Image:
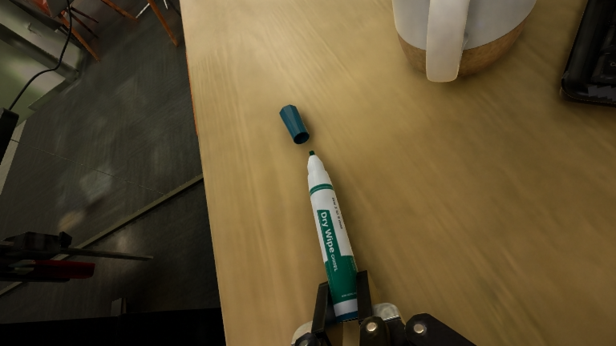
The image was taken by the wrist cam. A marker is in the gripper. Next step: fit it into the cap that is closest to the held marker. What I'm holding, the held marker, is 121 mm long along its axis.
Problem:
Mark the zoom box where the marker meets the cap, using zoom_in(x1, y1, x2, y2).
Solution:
zoom_in(270, 100, 370, 200)
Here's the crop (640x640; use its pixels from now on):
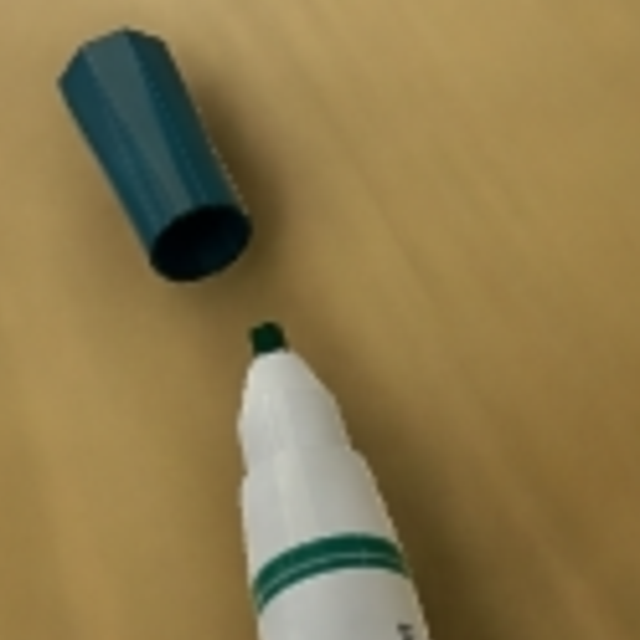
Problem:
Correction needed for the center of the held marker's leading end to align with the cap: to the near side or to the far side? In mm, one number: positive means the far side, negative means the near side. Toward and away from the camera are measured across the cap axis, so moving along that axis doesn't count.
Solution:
2.3
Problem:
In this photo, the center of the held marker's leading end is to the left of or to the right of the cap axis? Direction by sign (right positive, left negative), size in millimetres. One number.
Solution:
2.7
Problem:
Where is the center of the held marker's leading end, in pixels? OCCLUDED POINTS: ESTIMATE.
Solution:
(266, 323)
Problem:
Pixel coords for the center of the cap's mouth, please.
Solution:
(201, 243)
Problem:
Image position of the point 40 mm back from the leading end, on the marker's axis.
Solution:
(335, 597)
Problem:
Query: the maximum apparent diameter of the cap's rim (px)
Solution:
98 px
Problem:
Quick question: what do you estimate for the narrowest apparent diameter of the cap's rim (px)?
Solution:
63 px
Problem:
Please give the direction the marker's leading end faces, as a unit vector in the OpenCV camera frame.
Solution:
[-0.19, -0.81, 0.55]
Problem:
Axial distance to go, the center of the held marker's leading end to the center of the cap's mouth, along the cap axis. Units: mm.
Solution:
18.2 mm
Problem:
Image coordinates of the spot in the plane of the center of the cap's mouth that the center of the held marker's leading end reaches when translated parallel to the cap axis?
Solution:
(214, 224)
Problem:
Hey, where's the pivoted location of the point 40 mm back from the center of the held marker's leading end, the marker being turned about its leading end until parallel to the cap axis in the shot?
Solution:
(399, 578)
